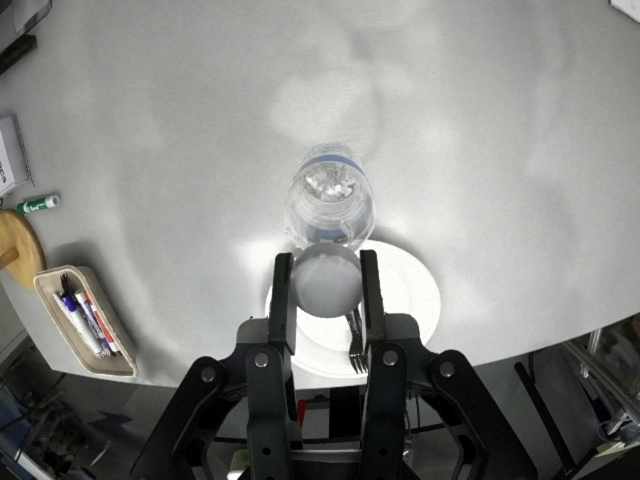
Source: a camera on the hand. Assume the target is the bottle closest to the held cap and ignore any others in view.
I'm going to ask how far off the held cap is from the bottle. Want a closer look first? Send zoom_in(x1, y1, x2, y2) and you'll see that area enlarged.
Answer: zoom_in(280, 190, 400, 310)
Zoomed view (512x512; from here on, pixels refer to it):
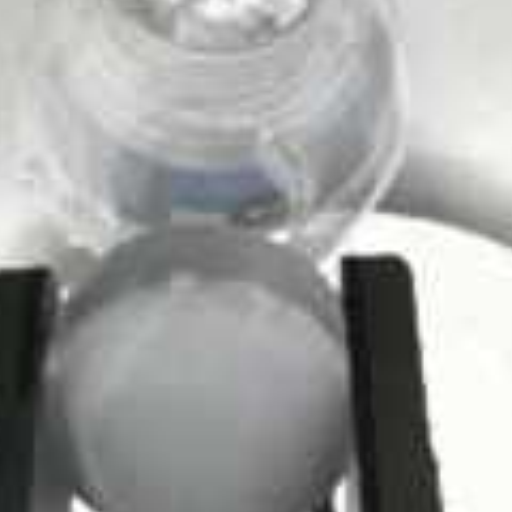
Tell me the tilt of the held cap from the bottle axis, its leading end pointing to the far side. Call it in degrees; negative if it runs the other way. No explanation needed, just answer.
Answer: -0.7
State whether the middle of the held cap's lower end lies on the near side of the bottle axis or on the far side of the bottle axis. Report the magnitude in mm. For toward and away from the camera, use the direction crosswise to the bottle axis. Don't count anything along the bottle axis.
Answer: near side, 2 mm
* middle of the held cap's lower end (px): [203, 356]
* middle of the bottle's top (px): [208, 231]
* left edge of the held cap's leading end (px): [51, 349]
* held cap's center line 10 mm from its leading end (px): [200, 413]
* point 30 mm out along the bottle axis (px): [203, 358]
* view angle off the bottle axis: 24.7°
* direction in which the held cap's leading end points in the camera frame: [0.05, -0.42, 0.91]
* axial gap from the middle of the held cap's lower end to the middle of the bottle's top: 32 mm
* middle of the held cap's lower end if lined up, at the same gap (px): [203, 370]
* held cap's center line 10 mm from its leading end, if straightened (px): [201, 412]
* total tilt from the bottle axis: 1.0°
